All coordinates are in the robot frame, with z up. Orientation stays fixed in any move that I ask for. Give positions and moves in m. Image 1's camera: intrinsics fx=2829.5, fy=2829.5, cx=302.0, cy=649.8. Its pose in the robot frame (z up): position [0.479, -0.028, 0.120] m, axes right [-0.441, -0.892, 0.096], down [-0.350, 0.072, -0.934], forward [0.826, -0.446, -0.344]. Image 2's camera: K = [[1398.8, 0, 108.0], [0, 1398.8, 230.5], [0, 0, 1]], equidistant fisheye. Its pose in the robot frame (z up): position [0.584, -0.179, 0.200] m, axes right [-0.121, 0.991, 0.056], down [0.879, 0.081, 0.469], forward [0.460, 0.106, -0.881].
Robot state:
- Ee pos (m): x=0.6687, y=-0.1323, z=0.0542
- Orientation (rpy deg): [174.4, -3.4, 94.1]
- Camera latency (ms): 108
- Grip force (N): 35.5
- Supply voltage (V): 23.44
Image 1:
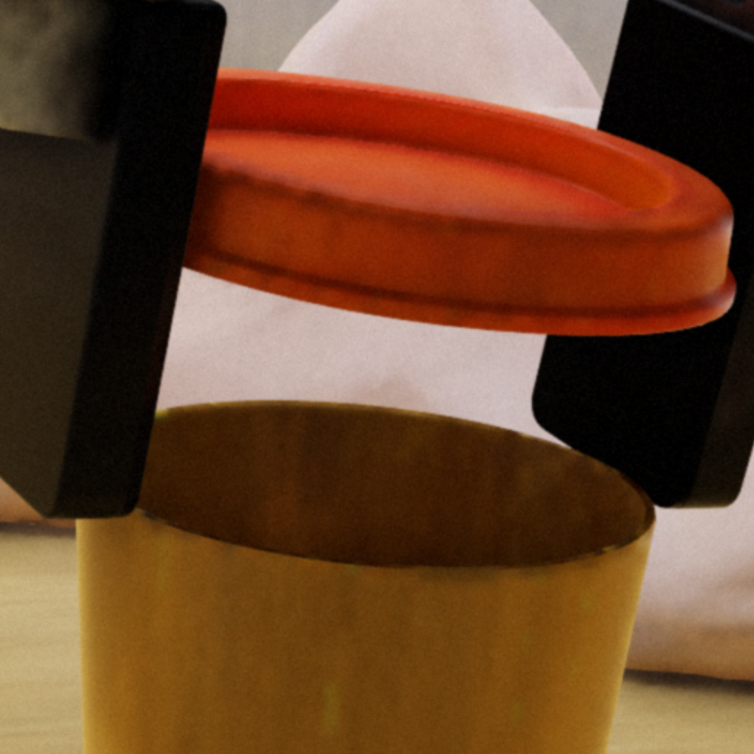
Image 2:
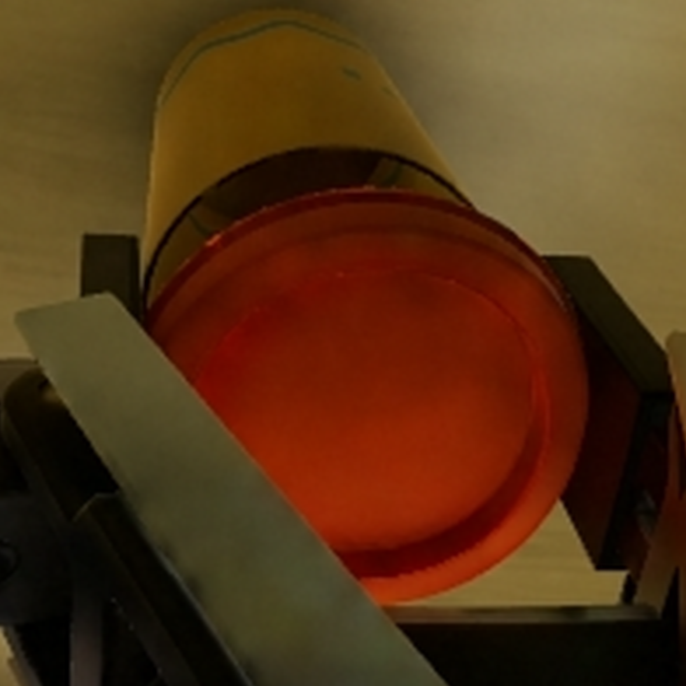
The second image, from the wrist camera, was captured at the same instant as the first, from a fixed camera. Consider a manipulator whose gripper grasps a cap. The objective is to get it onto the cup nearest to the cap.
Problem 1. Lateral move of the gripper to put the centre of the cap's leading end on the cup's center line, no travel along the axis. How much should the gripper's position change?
x=-0.0003, y=0.0000, z=0.0000
